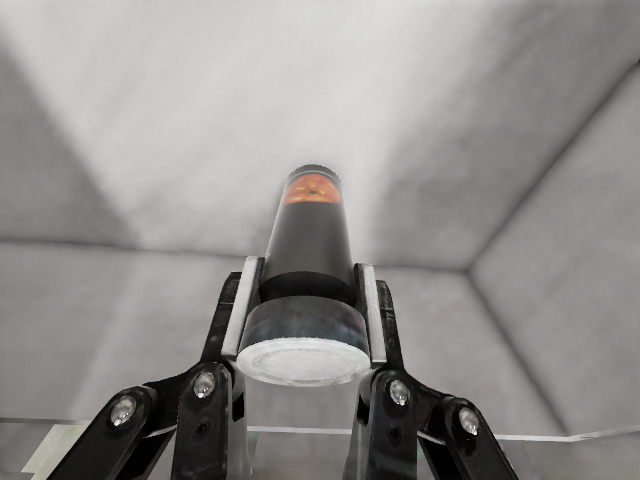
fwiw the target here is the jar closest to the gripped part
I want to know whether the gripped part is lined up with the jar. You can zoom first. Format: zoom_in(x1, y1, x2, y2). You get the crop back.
zoom_in(190, 160, 420, 390)
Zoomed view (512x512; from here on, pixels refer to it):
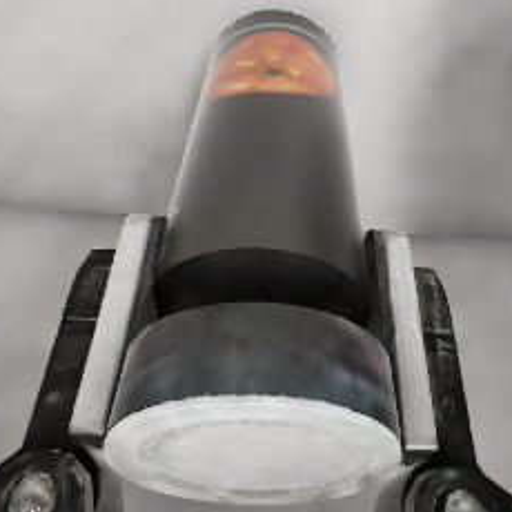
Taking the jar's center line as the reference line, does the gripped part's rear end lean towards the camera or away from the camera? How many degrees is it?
1° away
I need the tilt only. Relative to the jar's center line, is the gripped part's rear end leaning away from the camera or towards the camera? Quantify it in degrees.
1° away
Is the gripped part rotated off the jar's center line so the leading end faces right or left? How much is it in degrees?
1° left
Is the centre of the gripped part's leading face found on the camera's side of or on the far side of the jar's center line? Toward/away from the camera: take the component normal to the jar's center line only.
Camera's side
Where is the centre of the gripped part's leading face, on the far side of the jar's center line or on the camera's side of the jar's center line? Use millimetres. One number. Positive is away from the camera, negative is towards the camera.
-3
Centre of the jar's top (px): [258, 321]
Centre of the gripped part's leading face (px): [258, 373]
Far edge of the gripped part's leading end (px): [255, 423]
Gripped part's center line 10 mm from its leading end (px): [255, 443]
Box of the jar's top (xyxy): [143, 248, 372, 375]
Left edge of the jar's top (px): [143, 315]
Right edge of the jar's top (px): [371, 327]
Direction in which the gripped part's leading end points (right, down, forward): [0.00, -0.68, 0.73]
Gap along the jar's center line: 11 mm
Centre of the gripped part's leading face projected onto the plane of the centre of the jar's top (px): [262, 310]
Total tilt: 1°
